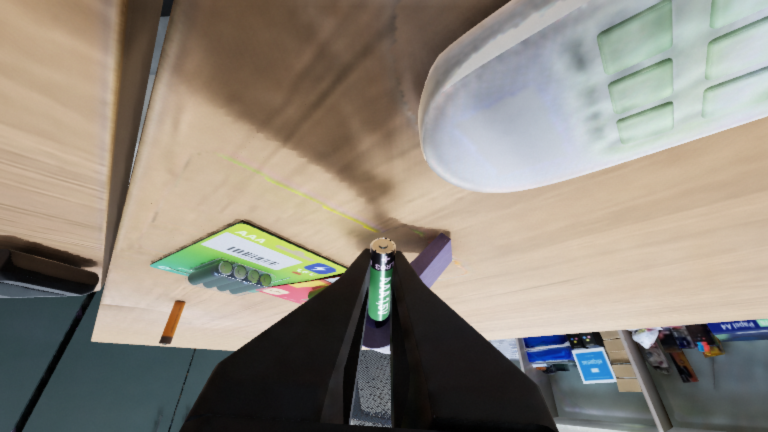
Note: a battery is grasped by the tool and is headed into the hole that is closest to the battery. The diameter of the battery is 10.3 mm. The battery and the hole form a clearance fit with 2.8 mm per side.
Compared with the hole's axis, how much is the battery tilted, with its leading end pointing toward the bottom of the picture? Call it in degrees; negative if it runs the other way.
24
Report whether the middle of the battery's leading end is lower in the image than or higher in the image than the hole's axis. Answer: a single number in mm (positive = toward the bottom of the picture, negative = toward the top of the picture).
1
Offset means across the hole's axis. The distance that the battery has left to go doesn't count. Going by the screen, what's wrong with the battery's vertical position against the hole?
It's low
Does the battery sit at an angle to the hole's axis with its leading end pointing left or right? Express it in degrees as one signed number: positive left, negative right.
15
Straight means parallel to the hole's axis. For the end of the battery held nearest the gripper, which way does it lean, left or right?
right
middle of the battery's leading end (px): (378, 312)
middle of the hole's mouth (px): (376, 311)
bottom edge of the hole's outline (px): (376, 328)
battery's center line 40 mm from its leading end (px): (382, 251)
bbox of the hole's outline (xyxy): [361, 295, 391, 328]
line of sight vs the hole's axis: 19°
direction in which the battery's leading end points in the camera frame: [-0.05, 0.81, 0.59]
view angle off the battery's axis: 35°
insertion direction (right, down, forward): [0.23, 0.49, 0.84]
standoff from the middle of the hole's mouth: 6 mm
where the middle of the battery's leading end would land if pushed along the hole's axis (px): (381, 314)
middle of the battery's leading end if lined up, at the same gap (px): (373, 309)
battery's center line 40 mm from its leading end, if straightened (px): (351, 290)
